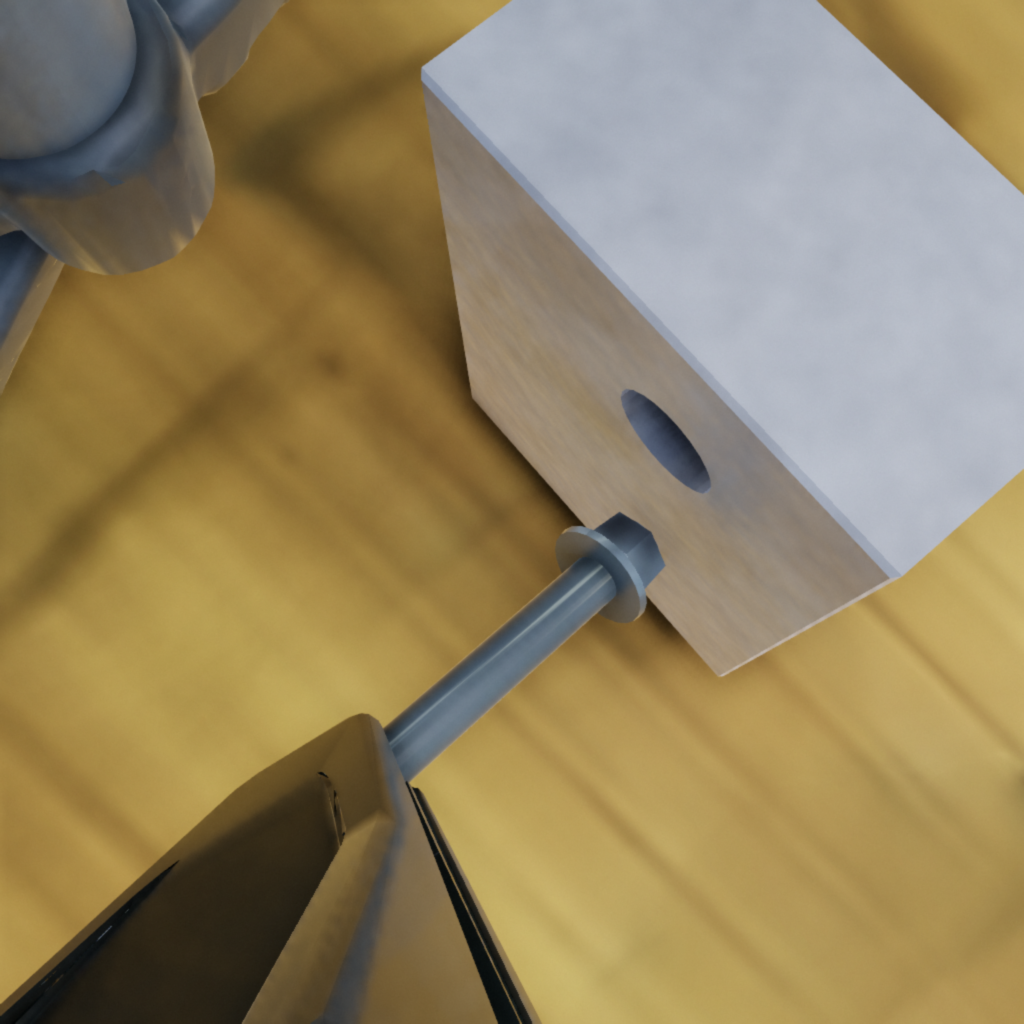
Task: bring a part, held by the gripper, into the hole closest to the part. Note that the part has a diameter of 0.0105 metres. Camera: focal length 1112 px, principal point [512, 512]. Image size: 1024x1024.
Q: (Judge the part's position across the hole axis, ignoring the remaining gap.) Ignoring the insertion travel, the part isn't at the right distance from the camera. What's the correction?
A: Bring it closer to the camera.
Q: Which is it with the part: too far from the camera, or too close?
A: Too far from the camera, 8.5 mm.
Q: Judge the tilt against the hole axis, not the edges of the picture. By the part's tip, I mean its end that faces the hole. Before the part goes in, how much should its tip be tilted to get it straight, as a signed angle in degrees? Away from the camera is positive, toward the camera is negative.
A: -19.9°
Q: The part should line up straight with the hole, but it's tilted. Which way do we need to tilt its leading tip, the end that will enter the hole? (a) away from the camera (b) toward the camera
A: b
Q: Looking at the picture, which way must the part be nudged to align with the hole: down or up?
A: Up
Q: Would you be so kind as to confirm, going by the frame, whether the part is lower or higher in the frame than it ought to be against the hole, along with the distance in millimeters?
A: Lower, 5.4 mm
